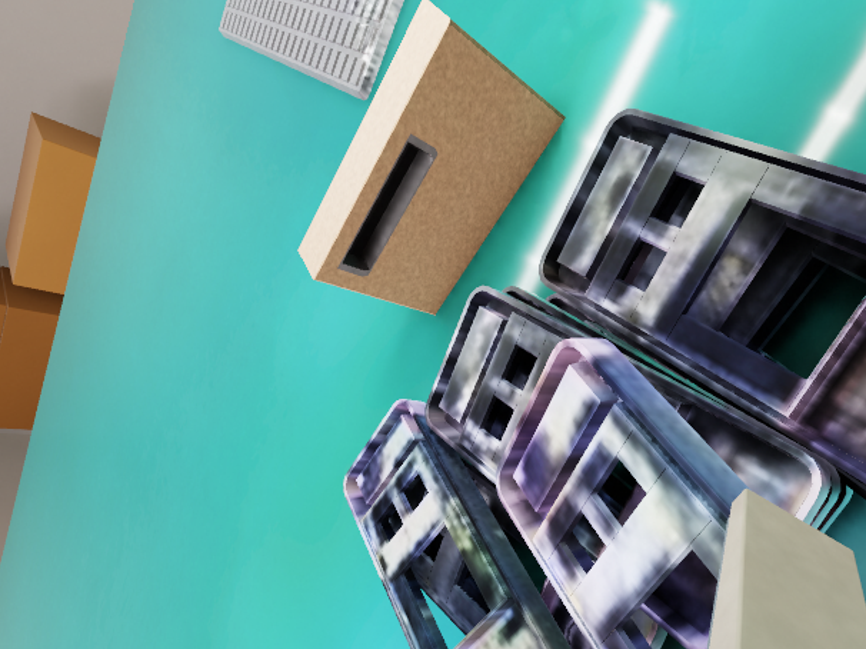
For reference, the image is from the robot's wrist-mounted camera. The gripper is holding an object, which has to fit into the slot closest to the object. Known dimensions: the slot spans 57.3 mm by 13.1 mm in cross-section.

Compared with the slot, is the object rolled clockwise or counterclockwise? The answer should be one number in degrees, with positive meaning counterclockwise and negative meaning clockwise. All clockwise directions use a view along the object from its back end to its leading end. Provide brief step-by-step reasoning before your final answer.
Across its leading end, its midline runs from (509, 472) to (577, 336)
Matched to the slot, that would run from (491, 474) to (596, 339)
So it's rolled about 16° counterclockwise
=> 16
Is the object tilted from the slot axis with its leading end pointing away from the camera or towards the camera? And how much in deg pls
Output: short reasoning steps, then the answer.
Leading end at (540, 411)
50 mm back along its center line: (655, 563)
If it were straight, that would be at (653, 567)
The difference has a component of 2.1 px towards the camera
At about 0.85 px/mm, that's 2.1 / 0.85 = 2.5 mm
Its back end leans asin(2.5 / 50) = 3° that way, so its leading end points away from the camera
=> Away, 3 degrees
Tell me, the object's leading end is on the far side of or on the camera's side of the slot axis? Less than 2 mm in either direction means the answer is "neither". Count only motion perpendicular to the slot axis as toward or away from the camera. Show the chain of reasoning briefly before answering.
Leading end at (540, 411), slot at (386, 211)
Gap along the axis ≈ 130.6 mm
Pushed straight in, it lands at (368, 171)
Its miss has a component of 43.1 px towards the camera
Scale that way ≈ 2.32 px/mm
Offset = 43.1 / 2.32 = 18.6 mm
=> Camera's side
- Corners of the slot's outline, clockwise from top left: (407, 141), (434, 157), (368, 272), (341, 263)
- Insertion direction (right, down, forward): [-0.50, -0.71, 0.49]
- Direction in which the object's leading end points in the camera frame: [-0.50, -0.68, 0.53]
